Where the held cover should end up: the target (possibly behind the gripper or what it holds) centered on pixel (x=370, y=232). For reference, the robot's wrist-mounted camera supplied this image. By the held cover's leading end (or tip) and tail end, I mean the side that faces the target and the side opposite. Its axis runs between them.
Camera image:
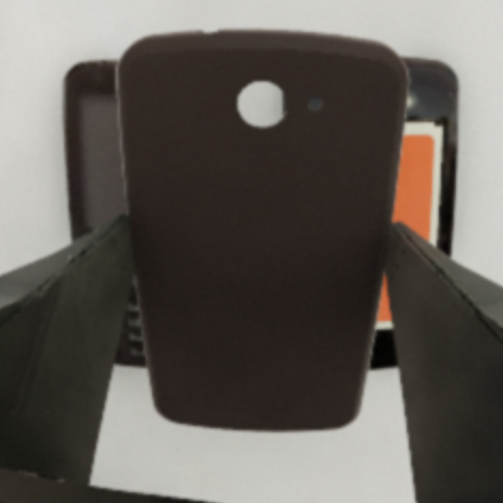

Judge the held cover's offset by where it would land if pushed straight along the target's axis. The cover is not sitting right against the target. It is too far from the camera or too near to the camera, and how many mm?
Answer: Too near to the camera, by 20.7 mm.
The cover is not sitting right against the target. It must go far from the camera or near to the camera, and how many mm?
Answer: Far from the camera, by 20.7 mm.
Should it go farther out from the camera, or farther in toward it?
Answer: Farther out from the camera, 20.7 mm.
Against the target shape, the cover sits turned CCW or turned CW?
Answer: CW
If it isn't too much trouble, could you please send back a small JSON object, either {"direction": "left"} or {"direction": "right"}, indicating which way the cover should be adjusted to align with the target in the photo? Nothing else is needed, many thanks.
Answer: {"direction": "right"}
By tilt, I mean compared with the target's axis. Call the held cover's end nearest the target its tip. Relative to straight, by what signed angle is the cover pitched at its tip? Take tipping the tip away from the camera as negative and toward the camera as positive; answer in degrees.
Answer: +12°
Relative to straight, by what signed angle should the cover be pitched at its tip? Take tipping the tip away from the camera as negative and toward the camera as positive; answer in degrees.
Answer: -12°
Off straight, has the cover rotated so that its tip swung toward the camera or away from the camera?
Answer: Toward the camera
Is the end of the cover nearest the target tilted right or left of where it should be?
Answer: right
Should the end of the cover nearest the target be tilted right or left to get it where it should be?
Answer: left
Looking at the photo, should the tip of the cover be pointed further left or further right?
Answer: It should be pointed further left.
